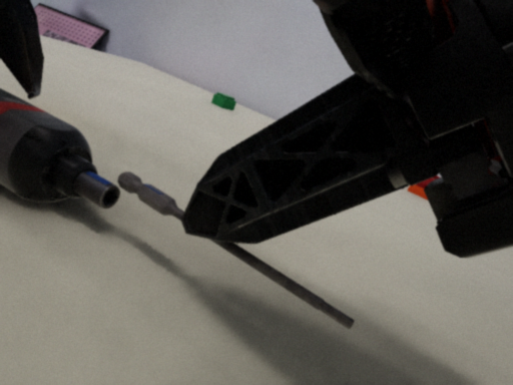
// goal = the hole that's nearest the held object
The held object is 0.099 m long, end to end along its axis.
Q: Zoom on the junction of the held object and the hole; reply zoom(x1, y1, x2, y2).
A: zoom(100, 130, 220, 250)
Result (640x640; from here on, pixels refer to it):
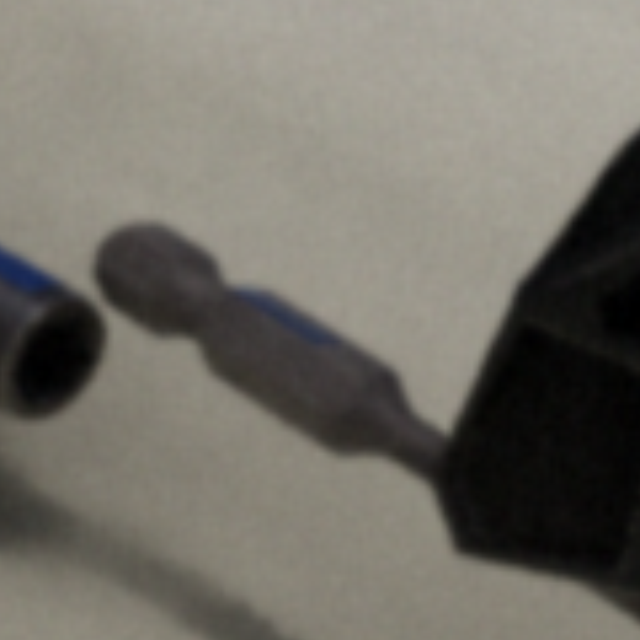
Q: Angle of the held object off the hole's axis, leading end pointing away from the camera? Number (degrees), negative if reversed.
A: 5.5
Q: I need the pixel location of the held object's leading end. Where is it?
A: [124, 256]
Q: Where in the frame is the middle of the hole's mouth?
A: [55, 361]
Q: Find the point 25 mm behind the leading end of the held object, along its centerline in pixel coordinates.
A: [360, 409]
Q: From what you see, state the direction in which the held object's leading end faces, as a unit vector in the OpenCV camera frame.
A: [-0.80, -0.43, 0.41]
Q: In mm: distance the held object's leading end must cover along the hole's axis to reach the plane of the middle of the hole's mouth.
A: 1.6 mm
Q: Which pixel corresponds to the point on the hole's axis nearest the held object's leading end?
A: [71, 370]
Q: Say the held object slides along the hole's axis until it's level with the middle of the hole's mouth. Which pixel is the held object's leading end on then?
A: [108, 247]
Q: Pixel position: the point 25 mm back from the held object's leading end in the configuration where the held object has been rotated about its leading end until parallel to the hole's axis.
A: [386, 403]
